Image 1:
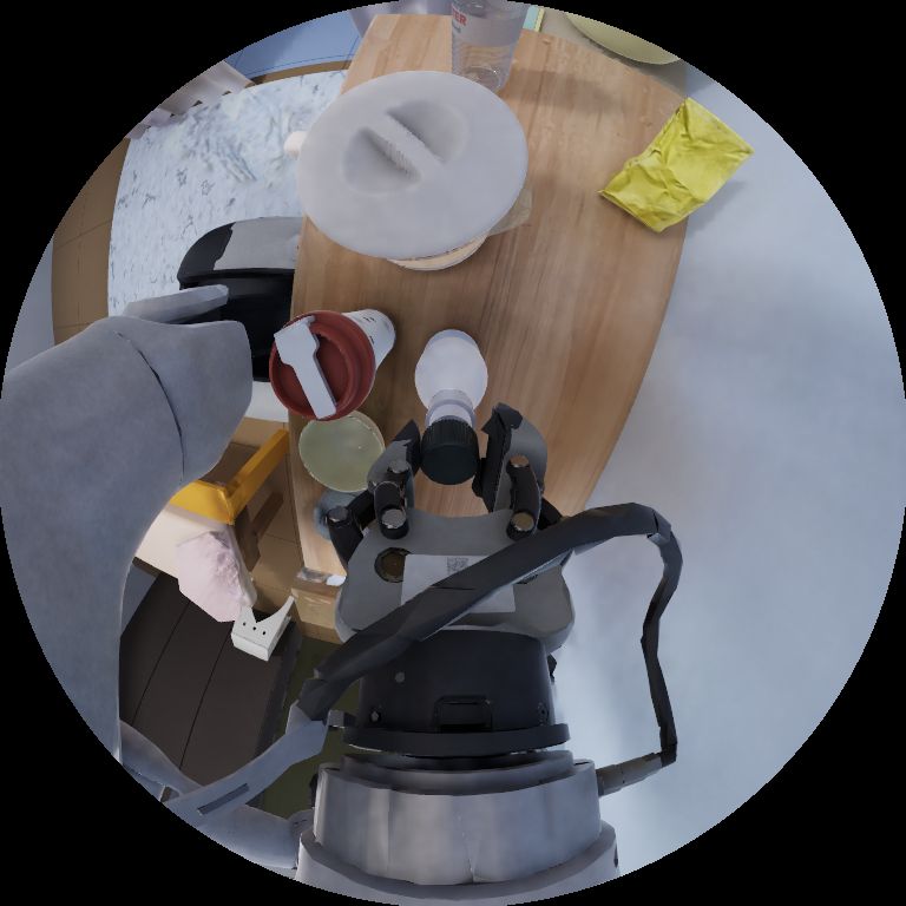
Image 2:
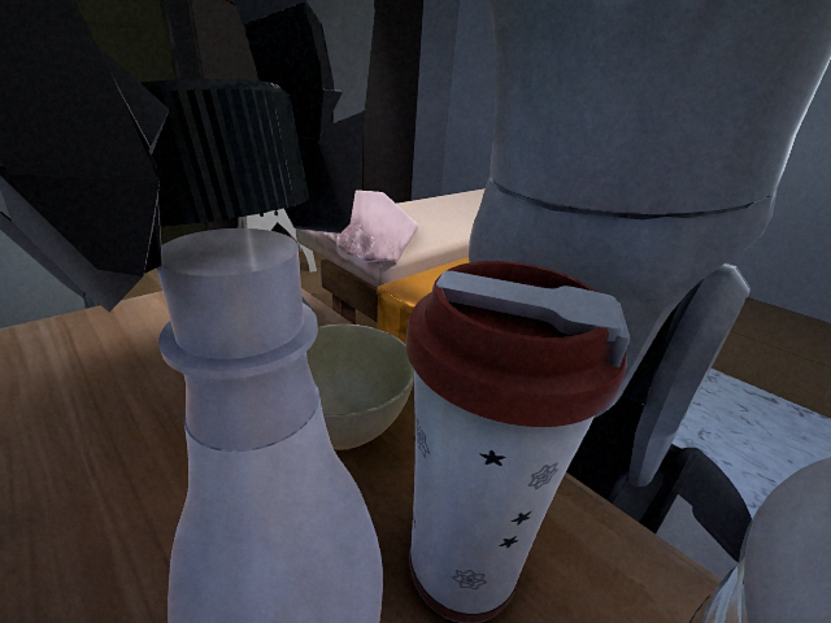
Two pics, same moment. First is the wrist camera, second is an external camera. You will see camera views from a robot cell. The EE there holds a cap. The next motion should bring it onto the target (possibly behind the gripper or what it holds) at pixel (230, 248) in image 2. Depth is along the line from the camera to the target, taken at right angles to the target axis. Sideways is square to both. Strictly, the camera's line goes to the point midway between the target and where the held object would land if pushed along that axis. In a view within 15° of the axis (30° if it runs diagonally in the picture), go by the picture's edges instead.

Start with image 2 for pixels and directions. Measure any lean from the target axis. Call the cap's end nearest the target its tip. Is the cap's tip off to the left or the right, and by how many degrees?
The right, 6°

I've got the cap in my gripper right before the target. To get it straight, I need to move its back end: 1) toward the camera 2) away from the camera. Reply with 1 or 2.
1

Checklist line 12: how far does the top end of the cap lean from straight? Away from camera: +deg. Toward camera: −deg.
10°

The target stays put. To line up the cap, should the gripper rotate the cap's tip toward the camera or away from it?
Rotate the tip 10° away from the camera.
